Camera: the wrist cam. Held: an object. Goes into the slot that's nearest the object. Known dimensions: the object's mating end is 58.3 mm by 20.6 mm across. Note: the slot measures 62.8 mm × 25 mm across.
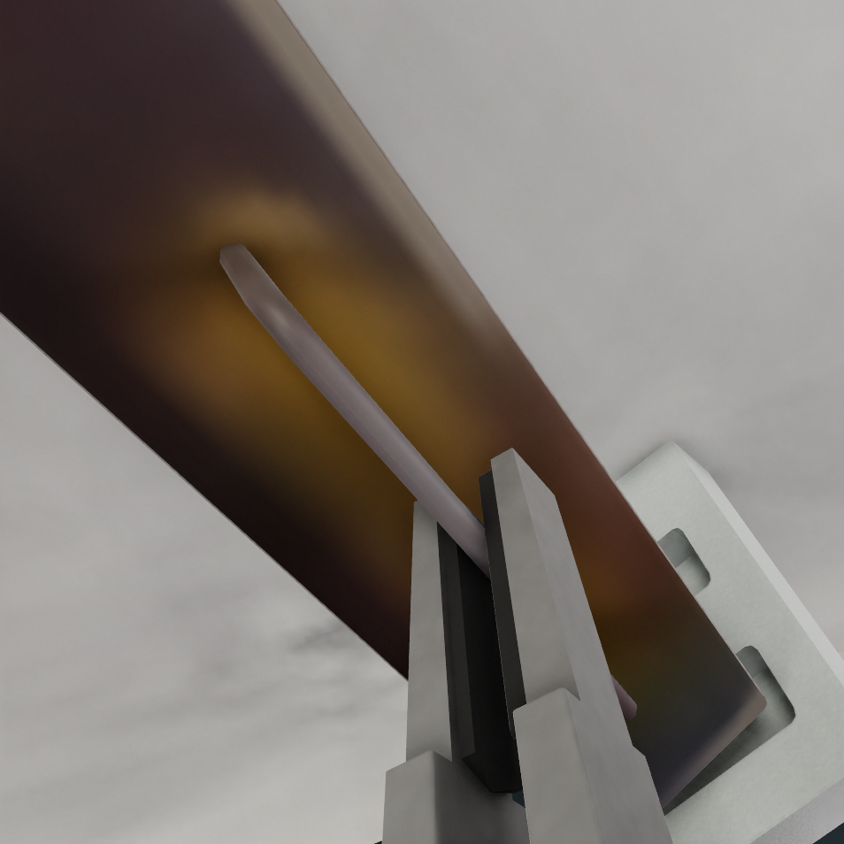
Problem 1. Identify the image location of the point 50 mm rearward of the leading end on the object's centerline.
(581, 655)

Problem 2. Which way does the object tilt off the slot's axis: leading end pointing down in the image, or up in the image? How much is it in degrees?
Down, 17 degrees

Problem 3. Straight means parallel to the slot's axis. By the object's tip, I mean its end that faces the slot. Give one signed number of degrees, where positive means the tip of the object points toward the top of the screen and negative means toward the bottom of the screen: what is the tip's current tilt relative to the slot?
-17

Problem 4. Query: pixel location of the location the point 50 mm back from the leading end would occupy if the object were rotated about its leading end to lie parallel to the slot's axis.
(560, 716)

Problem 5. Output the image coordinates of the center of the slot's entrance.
(687, 742)

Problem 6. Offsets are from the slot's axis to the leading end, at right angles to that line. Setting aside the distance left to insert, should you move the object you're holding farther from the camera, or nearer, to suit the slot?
Farther

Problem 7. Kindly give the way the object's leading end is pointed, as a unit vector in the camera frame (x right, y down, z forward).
[0.49, 0.70, 0.51]

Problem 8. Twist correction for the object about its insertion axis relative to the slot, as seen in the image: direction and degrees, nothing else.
clockwise 16°

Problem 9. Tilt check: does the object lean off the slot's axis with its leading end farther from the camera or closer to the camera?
Closer

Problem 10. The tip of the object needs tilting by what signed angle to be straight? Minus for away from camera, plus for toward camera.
-2°

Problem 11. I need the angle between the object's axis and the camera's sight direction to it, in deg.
37 degrees

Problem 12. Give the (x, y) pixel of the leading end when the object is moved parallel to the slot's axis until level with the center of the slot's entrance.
(691, 765)

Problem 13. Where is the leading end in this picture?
(671, 758)
